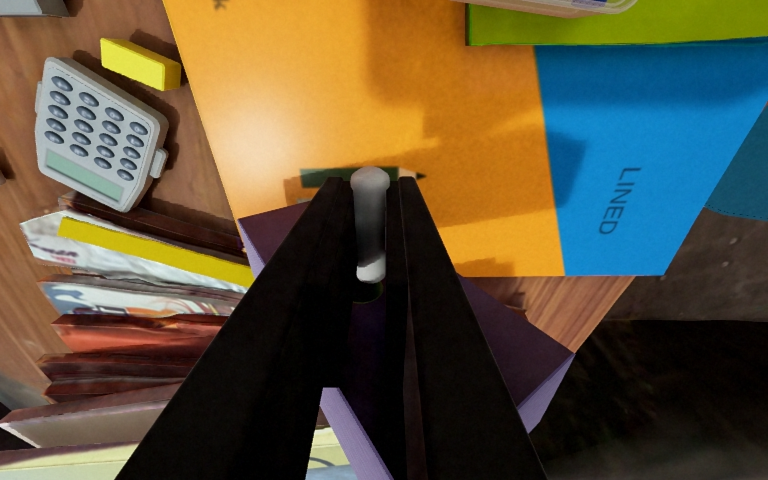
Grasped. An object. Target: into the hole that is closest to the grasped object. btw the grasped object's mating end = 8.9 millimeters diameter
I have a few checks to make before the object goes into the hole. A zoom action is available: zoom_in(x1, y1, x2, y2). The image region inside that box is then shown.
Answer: zoom_in(300, 160, 460, 320)
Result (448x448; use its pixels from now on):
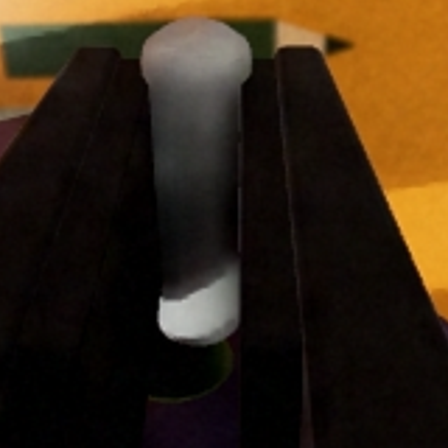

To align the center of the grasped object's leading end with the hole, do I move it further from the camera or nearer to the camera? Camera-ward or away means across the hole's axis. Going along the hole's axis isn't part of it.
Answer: nearer

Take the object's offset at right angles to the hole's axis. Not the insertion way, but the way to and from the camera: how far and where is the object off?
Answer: 1 mm too far from the camera

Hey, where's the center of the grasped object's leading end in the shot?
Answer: [199, 328]

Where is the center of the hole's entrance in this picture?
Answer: [173, 359]

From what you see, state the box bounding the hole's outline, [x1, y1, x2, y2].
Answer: [118, 325, 228, 398]

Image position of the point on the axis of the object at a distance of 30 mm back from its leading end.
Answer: [197, 52]

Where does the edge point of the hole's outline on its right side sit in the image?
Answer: [229, 357]

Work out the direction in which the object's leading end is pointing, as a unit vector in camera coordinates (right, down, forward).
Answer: [-0.02, 0.84, 0.55]

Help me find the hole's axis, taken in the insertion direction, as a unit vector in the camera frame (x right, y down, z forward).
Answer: [0.00, 0.85, 0.53]

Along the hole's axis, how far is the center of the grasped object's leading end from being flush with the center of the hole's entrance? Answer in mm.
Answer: 3 mm

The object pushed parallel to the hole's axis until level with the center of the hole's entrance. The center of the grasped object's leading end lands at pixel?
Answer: [199, 349]

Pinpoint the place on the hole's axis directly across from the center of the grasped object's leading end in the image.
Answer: [173, 338]
